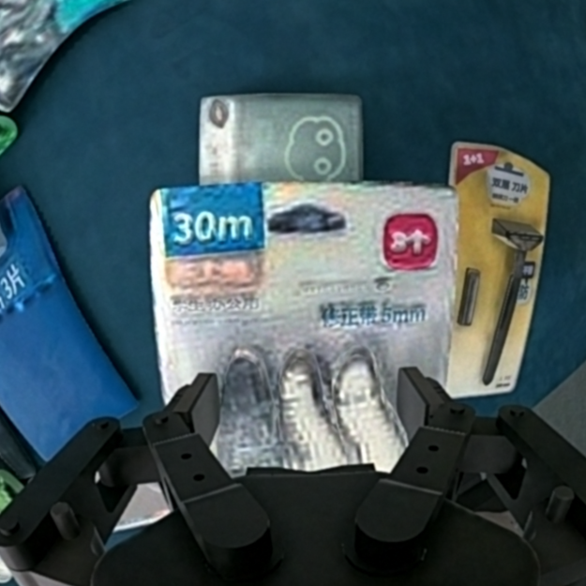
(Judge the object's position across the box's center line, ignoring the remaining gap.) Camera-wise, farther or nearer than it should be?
Nearer
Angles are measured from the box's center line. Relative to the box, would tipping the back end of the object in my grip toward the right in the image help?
Yes
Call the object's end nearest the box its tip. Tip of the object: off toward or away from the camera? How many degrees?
Away, 10.1°
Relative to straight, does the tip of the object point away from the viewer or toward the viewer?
away
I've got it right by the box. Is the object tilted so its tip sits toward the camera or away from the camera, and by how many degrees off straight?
Tip away from the camera, 10.1°
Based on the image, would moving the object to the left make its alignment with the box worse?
No
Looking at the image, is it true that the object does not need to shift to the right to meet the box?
Yes
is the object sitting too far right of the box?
yes
